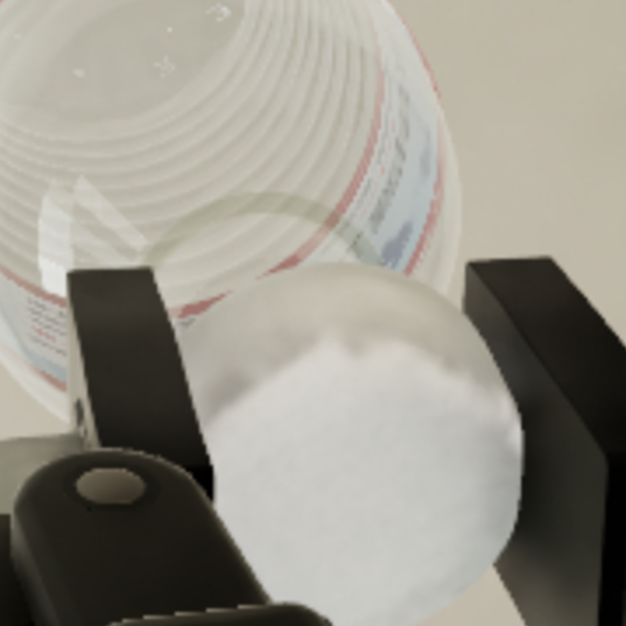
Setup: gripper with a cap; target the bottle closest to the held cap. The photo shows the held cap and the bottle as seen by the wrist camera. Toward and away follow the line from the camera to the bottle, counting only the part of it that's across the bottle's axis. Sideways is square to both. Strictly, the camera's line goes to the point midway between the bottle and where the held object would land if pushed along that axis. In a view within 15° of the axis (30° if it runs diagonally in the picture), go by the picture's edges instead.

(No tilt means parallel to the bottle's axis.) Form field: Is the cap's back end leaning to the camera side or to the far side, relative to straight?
The back end leans 3° to the far side.
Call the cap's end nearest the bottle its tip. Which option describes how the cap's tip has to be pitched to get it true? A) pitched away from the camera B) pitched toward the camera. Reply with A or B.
A
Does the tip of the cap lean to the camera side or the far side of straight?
It leans to the camera side, by 3°.
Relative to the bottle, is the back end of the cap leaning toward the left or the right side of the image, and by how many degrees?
Toward the left side, 3 degrees
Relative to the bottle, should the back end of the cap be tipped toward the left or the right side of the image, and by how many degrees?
Toward the right side, 3 degrees
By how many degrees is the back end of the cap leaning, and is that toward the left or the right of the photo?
3°, toward the left.
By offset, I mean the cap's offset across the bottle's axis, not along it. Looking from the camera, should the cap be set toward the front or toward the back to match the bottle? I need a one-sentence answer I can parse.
It should be set toward the back.
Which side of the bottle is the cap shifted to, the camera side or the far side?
The camera side, 9.6 mm.
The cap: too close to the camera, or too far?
Too close
